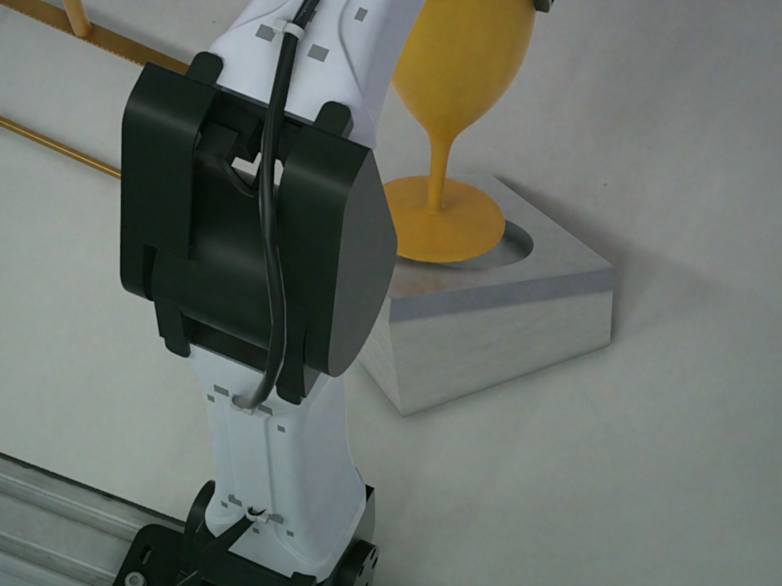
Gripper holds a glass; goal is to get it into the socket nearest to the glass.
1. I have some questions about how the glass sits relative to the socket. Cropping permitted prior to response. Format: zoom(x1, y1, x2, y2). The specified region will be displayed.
zoom(210, 0, 600, 390)
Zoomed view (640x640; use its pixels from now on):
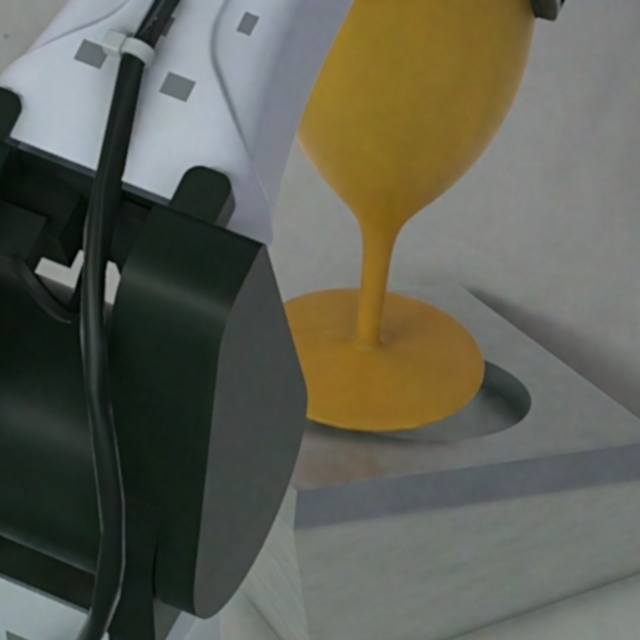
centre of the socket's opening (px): (410, 389)
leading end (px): (365, 360)
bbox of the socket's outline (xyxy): [288, 341, 531, 440]
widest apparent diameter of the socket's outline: 244 px
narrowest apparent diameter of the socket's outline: 95 px
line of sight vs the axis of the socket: 67°
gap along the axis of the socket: 10.9 mm
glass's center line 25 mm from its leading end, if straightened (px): (373, 288)

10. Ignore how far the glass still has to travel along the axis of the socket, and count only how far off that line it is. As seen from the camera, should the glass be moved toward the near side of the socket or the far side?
far

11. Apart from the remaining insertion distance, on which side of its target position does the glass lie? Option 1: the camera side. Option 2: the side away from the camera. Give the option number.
1

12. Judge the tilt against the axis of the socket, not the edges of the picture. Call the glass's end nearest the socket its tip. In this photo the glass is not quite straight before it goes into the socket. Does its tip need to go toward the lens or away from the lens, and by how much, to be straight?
Toward the lens, 13°

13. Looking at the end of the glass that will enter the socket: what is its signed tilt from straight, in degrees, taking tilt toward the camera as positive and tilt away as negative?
-13°
